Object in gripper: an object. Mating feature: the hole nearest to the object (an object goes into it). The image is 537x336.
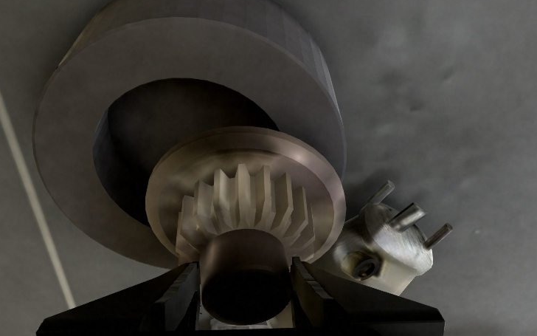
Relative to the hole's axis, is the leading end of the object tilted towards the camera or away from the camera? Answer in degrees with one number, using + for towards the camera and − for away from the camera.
4
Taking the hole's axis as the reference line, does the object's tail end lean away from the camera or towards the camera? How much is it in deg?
away, 4°
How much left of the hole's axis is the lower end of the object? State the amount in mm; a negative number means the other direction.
-23.4
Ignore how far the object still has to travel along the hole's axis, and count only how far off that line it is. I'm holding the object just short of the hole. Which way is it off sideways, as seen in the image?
Right.
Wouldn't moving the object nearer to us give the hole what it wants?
Yes
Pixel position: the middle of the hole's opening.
[193, 167]
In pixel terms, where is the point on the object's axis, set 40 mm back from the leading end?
[246, 285]
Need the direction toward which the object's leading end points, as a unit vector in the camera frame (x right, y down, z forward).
[-0.04, -0.63, 0.77]
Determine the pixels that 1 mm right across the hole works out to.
2.4
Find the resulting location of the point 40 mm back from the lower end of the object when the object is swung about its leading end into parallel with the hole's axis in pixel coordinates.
[245, 280]
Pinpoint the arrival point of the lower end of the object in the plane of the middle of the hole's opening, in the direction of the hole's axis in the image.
[247, 179]
